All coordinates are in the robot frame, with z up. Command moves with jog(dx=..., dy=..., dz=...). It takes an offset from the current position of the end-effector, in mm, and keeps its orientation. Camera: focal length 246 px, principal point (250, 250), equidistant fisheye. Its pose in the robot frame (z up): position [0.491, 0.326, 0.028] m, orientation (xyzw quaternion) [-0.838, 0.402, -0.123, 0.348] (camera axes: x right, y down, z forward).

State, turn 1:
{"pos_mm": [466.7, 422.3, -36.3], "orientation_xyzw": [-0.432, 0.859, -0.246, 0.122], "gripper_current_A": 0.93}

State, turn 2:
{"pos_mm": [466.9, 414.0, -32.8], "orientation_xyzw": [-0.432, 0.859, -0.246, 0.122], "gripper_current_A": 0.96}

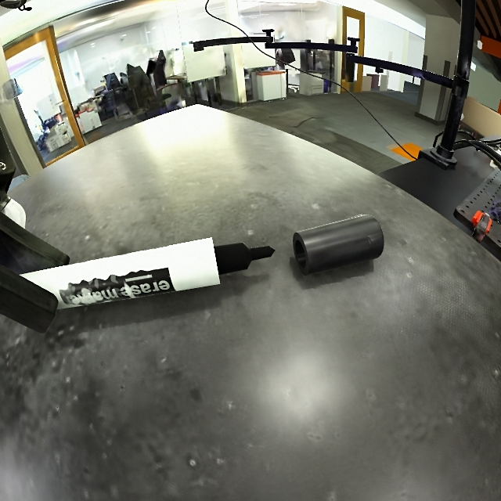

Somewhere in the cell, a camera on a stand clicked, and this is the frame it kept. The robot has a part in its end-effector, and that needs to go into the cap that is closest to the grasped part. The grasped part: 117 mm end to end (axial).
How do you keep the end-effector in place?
jog(dx=0.0, dy=0.0, dz=0.0)
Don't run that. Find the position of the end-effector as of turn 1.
[466.7, 422.3, -36.3]
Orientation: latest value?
[-0.432, 0.859, -0.246, 0.122]
